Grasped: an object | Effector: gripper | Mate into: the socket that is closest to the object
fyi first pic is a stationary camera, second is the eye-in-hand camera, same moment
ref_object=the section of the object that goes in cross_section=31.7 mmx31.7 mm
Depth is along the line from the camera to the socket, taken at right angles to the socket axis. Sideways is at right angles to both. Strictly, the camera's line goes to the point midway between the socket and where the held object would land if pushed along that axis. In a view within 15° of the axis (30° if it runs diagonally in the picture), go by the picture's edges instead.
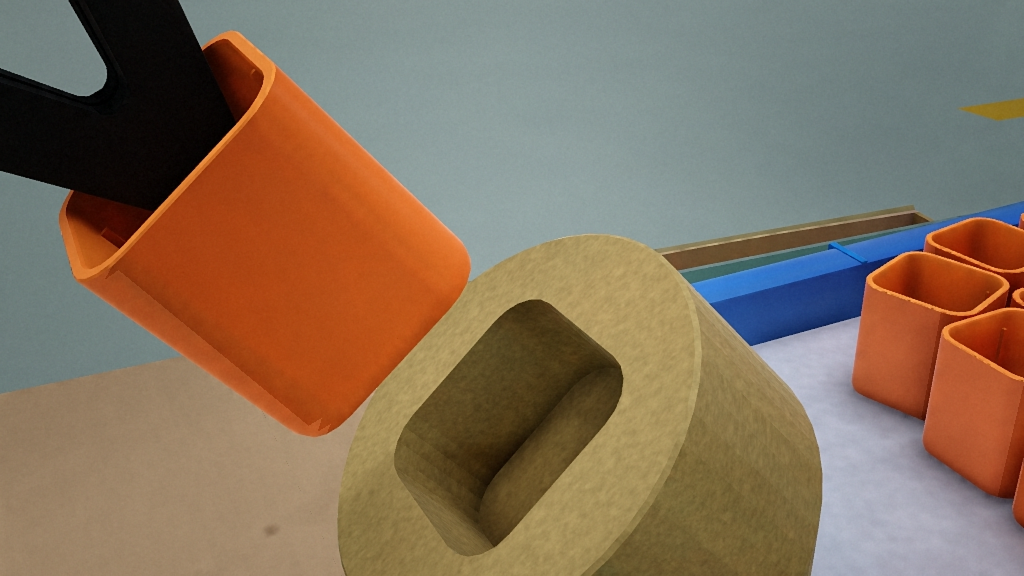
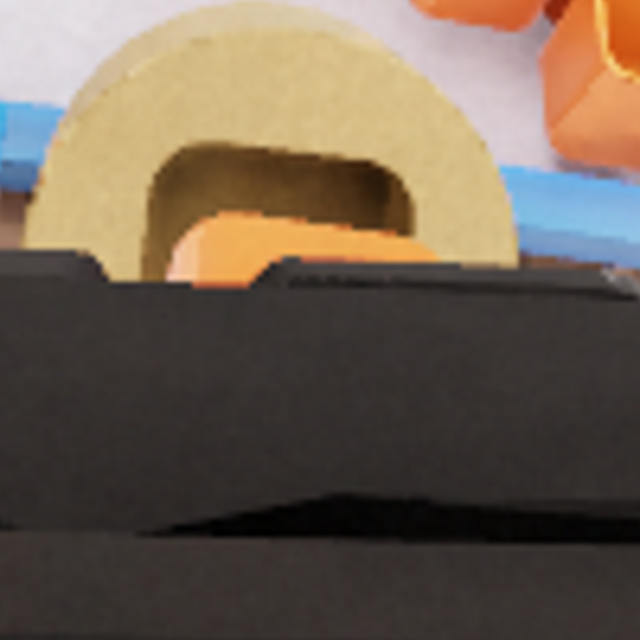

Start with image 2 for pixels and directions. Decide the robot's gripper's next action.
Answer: It's lined up and straight, so guide it straight in.
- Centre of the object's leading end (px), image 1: (364, 315)
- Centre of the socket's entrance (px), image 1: (501, 419)
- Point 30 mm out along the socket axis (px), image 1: (359, 309)
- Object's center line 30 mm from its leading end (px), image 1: (191, 173)
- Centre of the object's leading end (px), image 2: (298, 356)
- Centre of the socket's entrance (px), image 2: (272, 280)
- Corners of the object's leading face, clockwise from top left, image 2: (180, 203), (457, 243), (405, 498), (143, 465)
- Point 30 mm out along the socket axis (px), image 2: (294, 356)
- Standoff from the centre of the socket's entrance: 29.1 mm
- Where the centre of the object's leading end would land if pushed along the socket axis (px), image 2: (277, 282)
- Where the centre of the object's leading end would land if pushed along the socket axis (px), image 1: (501, 422)

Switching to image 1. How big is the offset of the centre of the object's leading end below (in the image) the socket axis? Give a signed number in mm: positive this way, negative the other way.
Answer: 0.3
